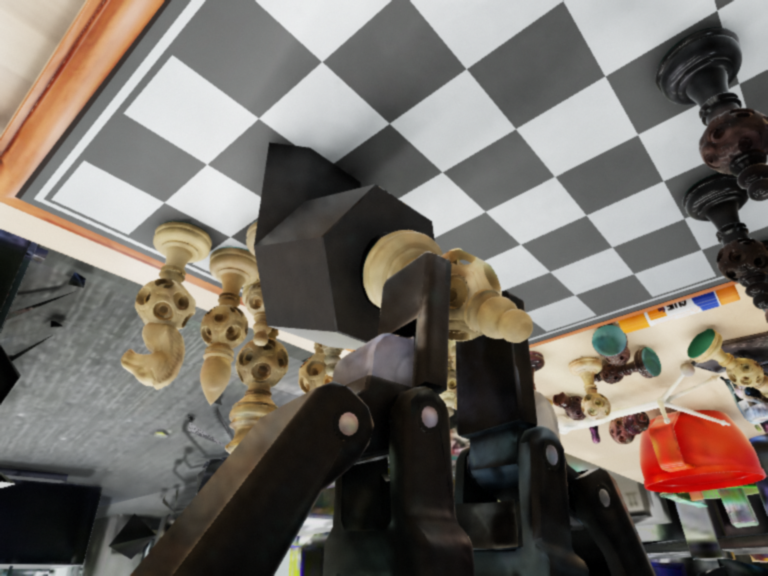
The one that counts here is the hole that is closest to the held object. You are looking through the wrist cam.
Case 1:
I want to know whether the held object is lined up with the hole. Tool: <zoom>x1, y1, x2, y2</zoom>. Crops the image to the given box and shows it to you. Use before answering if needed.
<zoom>200, 20, 670, 490</zoom>
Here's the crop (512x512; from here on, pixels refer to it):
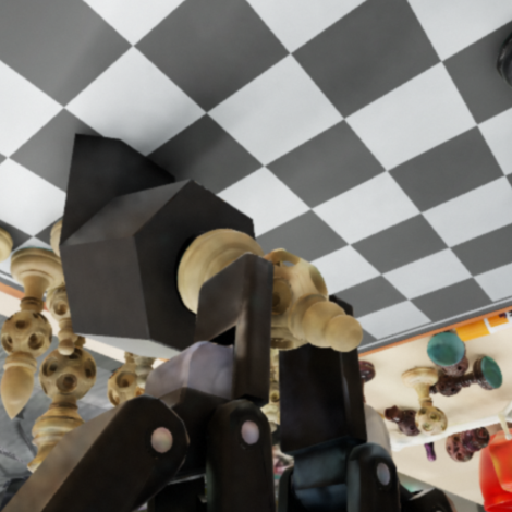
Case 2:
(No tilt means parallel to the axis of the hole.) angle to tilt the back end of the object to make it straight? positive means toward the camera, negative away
-21°
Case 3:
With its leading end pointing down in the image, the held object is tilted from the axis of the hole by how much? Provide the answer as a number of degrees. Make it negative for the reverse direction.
-12
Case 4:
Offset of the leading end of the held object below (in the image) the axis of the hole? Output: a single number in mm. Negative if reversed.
-0.3
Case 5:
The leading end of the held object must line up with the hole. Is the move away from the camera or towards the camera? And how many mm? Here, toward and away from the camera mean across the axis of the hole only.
3.8 mm away
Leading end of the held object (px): [217, 272]
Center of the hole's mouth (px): [206, 274]
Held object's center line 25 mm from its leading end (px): [254, 289]
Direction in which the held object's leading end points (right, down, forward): [-0.38, -0.22, 0.90]
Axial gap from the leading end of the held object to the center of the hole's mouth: 9.2 mm
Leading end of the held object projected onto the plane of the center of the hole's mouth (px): [197, 273]
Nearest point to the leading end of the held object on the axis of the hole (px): [226, 273]
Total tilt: 24°
